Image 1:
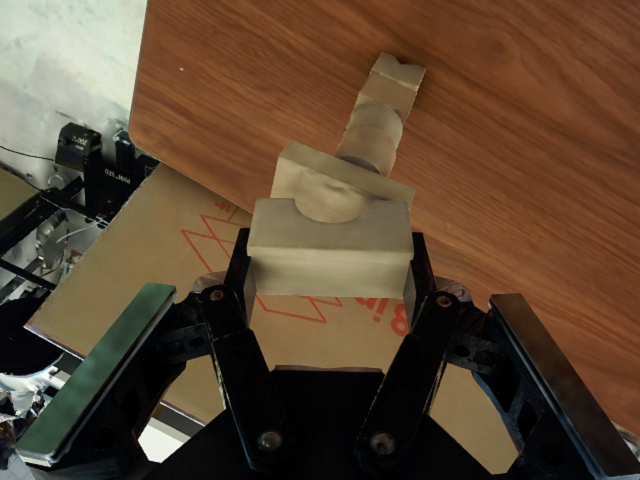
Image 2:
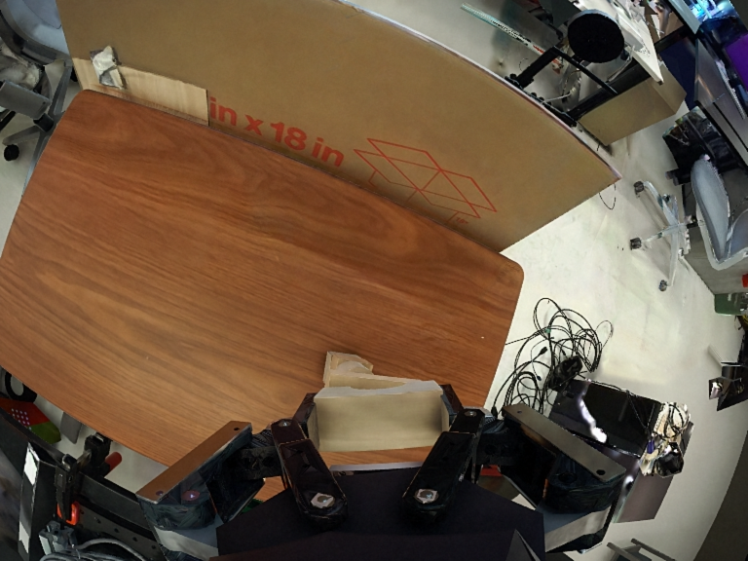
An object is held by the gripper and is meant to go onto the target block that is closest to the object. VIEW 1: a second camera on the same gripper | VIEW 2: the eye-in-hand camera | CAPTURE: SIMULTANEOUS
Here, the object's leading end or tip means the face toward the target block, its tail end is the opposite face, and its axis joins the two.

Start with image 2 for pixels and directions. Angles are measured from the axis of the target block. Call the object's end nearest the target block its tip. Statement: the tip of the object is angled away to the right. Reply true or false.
true
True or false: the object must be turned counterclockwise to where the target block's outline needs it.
False
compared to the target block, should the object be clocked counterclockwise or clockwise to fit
clockwise
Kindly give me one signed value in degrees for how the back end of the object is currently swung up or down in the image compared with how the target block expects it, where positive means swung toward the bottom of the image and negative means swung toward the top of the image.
-4°
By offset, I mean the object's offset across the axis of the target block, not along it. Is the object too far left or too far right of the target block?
left
